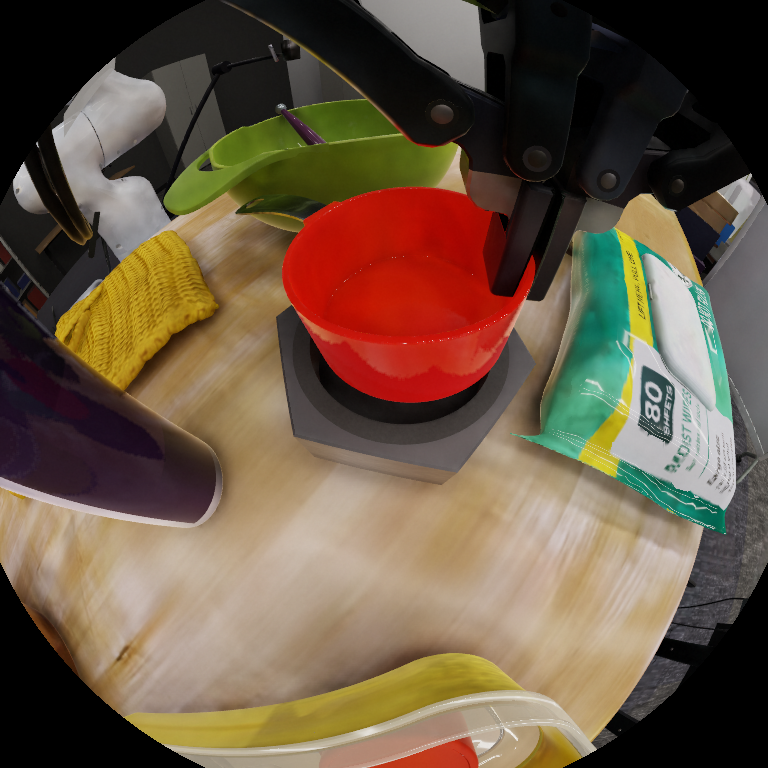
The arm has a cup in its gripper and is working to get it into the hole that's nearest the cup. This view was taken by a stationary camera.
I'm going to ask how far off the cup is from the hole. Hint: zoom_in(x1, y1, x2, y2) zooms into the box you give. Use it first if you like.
zoom_in(210, 210, 540, 540)
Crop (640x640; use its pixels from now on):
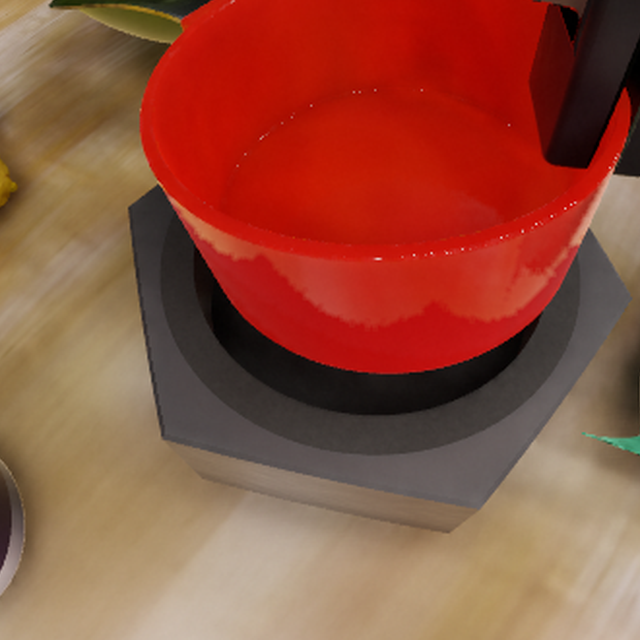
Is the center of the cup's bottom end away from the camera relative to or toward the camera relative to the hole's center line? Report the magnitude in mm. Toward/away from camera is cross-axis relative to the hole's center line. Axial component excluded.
toward, 1.6 mm
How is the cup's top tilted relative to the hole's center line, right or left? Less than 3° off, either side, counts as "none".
left
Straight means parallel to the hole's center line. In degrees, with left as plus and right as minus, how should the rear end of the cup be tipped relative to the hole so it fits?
-5.5°
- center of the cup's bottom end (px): (390, 206)
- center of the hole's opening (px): (372, 242)
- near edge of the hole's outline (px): (356, 414)
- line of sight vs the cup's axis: 39.7°
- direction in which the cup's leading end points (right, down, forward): [0.11, 0.45, 0.89]
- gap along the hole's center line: 14.3 mm
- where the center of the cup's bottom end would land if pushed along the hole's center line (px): (386, 250)
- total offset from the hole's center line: 3.5 mm
